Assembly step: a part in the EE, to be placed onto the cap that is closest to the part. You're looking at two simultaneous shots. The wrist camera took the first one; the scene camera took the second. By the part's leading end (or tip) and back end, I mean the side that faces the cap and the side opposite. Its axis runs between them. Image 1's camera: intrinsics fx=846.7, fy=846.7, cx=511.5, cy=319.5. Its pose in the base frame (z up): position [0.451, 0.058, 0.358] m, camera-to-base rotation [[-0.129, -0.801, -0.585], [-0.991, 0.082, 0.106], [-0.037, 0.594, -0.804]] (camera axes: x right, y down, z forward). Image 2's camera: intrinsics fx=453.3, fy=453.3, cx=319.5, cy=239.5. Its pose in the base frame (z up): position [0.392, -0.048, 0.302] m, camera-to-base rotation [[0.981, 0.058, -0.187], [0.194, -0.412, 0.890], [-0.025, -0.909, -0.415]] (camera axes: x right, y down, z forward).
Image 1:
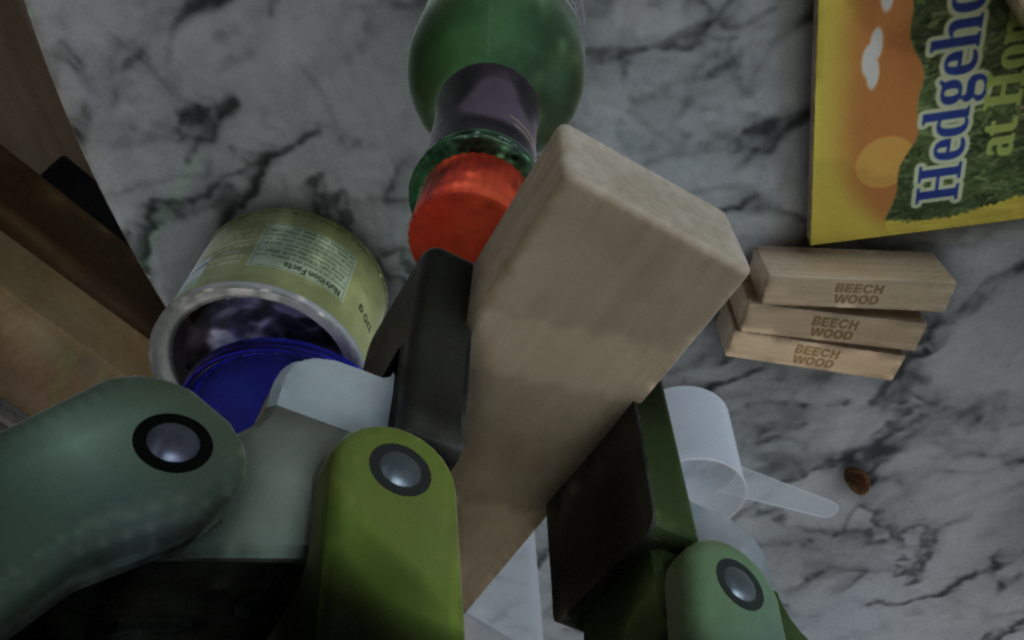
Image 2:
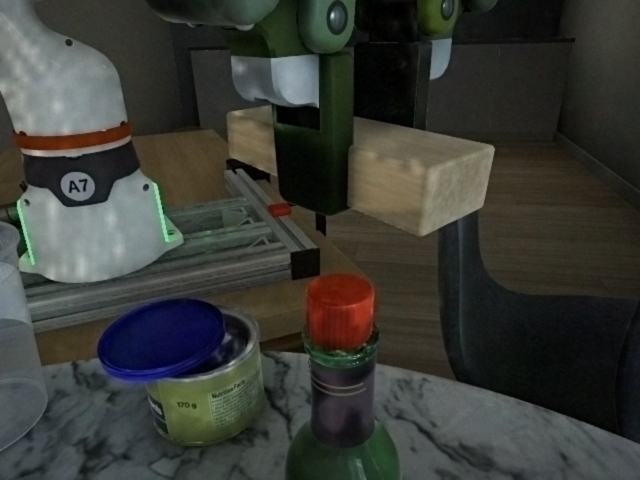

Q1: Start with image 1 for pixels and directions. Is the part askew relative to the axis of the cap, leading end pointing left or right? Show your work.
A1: Leading end at (502, 373)
10 mm back along its center line: (501, 418)
If it were straight, that would be at (498, 420)
The difference has a component of 2.5 px right
At about 7.33 px/mm, that's 2.5 / 7.33 = 0.3 mm
Its back end leans asin(0.3 / 10) = 2° that way, so its leading end points left
Answer: Left
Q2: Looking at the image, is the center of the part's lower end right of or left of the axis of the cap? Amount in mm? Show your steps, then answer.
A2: Leading end at (502, 373), cap at (468, 245)
Gap along the axis ≈ 39.6 mm
Pushed straight on, it lands at (512, 234)
Its miss has a component of 41.9 px right
Scale that way ≈ 5.42 px/mm
Offset = 41.9 / 5.42 = 7.7 mm
Answer: Right, 7.7 mm
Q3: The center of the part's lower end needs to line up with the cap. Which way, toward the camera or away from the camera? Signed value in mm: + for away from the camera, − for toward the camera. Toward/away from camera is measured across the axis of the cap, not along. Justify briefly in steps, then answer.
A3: Image 1: leading end at (502, 373), cap at (468, 245)
Image 2: leading end at (340, 182), cap at (340, 288)
Let g be the gap along the axis, d the offset away from image 1's camera, and s the offset to the right in image 1
s ≈ 7.7 mm
In image 1 it looks 17.7 mm out along the axis: 0.53 g + 0.85 d - 0.04 s = 17.7
In image 2 it looks 29.8 mm out along the axis: 0.86 g + 0.2 d - 0.47 s = 29.8
Solving: g = 39.7 mm, d = -3.6 mm
Answer: +3.6
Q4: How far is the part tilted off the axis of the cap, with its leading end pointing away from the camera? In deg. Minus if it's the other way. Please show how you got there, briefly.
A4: Leading end at (502, 373)
10 mm back along its center line: (501, 418)
If it were straight, that would be at (498, 420)
The difference has a component of 2.0 px toward the camera
At about 5.39 px/mm, that's 2.0 / 5.39 = 0.4 mm
Its back end leans asin(0.4 / 10) = 2° that way, so its leading end points away from the camera
Answer: +2
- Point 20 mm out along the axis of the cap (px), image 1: (459, 307)
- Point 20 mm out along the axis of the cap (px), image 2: (339, 233)
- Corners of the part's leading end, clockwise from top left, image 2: (229, 162), (290, 147), (484, 208), (422, 240)
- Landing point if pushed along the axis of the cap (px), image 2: (340, 301)
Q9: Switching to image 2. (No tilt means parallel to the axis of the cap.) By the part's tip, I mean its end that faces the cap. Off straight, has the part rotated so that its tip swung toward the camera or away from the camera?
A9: Away from the camera
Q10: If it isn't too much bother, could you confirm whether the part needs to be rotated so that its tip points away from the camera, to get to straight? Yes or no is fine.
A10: No
